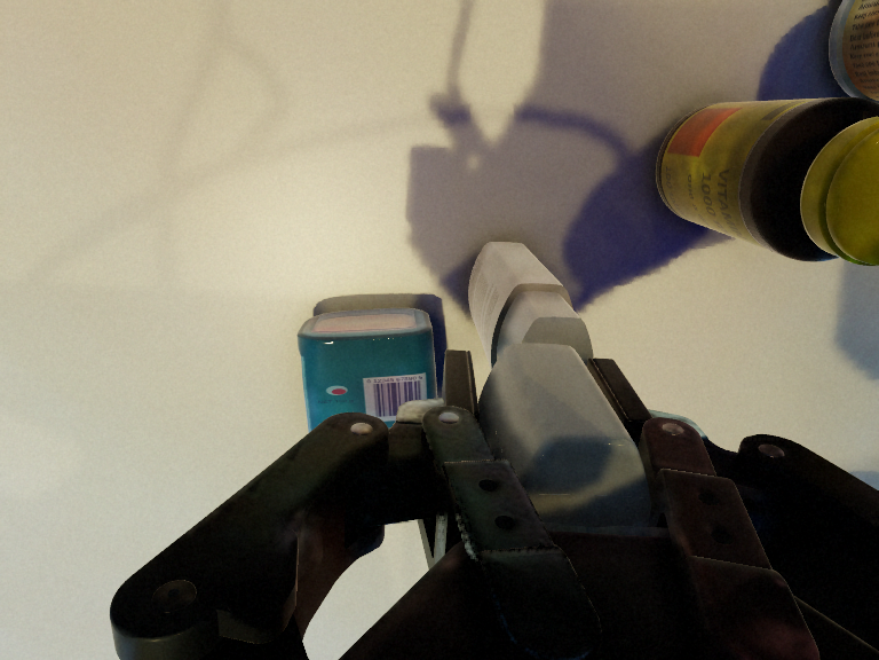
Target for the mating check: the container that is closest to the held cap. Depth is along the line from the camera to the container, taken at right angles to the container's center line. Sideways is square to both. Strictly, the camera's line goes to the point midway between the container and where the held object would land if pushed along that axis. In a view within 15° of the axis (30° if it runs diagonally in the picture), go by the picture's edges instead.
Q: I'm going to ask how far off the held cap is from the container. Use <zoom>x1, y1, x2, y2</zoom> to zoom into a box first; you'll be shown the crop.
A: <zoom>360, 270, 650, 560</zoom>
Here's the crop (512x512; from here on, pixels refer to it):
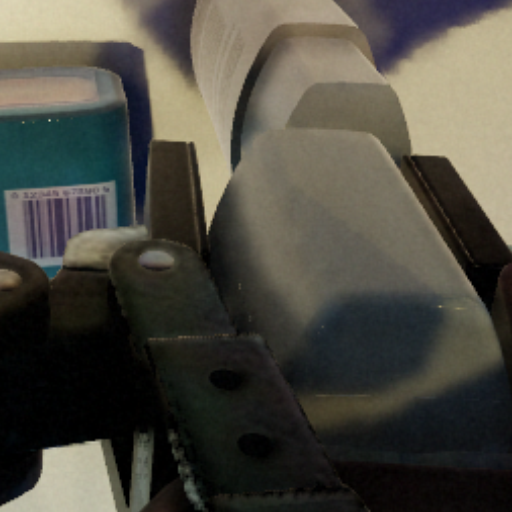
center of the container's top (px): (338, 194)
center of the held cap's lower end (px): (300, 273)
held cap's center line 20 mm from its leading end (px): (330, 354)
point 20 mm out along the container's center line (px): (369, 250)
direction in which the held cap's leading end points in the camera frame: [-0.04, -0.36, 0.93]
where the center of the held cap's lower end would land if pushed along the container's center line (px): (270, 196)
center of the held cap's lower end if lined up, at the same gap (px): (379, 269)
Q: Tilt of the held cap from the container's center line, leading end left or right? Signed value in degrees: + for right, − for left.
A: 1
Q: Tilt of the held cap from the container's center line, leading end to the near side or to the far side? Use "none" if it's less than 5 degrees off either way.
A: none
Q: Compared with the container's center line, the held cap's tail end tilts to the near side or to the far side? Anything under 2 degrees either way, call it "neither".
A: neither
